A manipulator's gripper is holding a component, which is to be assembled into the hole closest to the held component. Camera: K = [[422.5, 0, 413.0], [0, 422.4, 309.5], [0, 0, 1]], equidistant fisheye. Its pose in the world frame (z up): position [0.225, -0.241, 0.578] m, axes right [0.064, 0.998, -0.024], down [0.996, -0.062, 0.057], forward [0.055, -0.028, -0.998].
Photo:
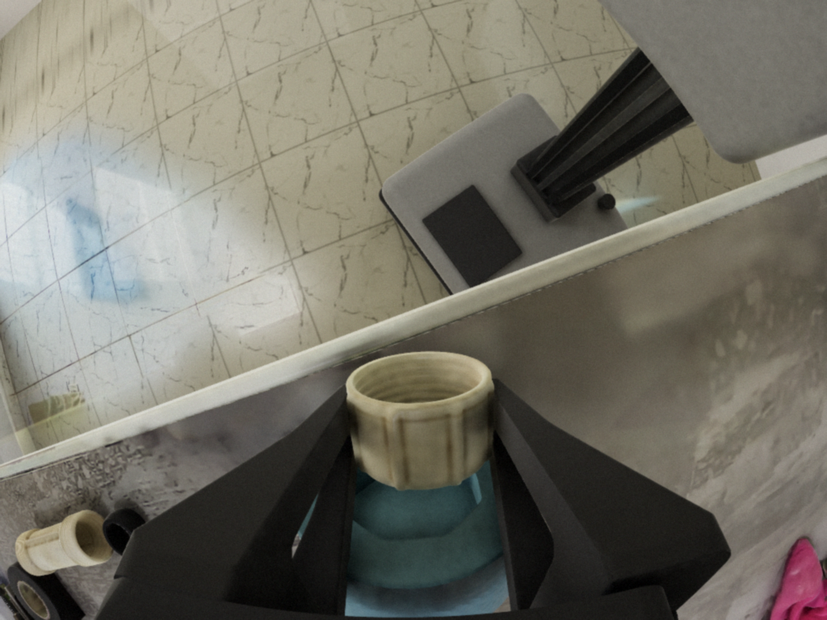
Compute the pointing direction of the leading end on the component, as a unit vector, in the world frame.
[0.99, 0.00, -0.17]
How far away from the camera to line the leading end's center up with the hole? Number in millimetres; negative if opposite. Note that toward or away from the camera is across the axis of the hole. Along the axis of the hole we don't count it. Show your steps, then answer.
Leading end at (424, 455), hole at (410, 487)
Gap along the axis ≈ 13.3 mm
Pushed straight in, it lands at (426, 488)
Its miss has a component of 1.8 px nearer to the camera
Scale that way ≈ 2.24 px/mm
Offset = 1.8 / 2.24 = 0.8 mm
Final answer: 0.8
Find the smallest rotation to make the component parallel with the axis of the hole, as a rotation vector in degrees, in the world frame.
[0, 7, 0]
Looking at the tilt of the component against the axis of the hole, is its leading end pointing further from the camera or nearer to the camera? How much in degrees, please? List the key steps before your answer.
If it were straight, the component would be seen about 50° from end-on
It's seen about 57° from end-on
Its back end leans 57 - 50 = 7° further from the camera, so its leading end points nearer to the camera
Final answer: Nearer, 7 degrees
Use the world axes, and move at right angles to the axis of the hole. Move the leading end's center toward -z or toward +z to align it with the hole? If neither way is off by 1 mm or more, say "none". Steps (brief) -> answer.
Move to the right ≈ -4.7 mm, along [-0.02, 1.00, -0.05]
Move further from the camera ≈ 0.8 mm, along [-0.29, -0.05, -0.96]
z: -4.7 × -0.05 + 0.8 × -0.96 = -0.5 mm
Final answer: none
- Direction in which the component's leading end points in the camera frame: [0.07, 0.97, 0.22]
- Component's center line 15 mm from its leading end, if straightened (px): (420, 411)
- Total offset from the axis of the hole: 4.8 mm
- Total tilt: 7 degrees
